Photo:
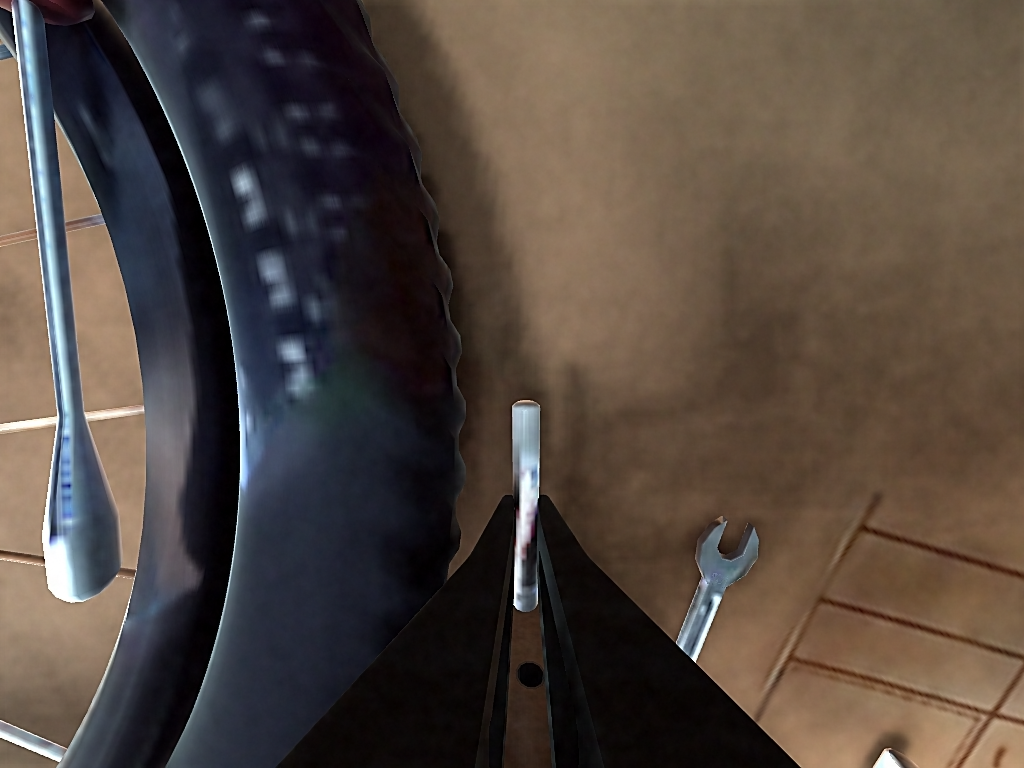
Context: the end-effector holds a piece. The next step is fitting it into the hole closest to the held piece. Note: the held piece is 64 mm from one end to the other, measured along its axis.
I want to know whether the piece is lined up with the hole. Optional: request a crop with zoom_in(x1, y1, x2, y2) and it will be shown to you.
zoom_in(390, 480, 630, 720)
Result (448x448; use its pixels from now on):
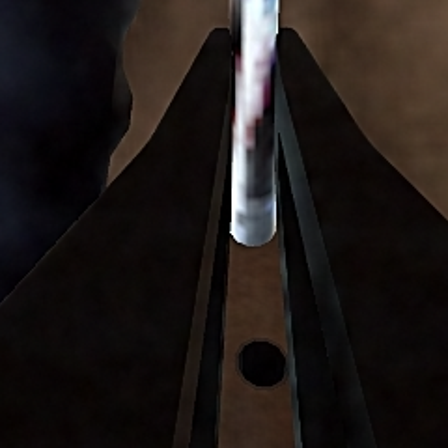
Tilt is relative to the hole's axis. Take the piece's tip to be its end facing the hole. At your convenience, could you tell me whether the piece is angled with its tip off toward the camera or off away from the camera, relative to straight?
Away
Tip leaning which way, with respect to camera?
Away from the camera.
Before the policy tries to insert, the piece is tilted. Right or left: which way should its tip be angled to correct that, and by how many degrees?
Left, 4 degrees
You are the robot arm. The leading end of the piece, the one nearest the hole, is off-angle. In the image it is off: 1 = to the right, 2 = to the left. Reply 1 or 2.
1
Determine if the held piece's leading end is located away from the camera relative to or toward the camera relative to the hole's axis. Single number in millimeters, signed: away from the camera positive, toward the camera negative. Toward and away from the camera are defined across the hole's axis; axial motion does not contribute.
1.6
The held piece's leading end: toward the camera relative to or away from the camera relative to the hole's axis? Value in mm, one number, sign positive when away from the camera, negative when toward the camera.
1.6
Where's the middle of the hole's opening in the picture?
(262, 363)
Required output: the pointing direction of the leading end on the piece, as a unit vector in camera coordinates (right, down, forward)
[0.01, 0.97, 0.24]
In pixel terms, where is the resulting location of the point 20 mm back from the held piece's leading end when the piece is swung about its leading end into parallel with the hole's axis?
(261, 120)
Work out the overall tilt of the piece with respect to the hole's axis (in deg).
6°
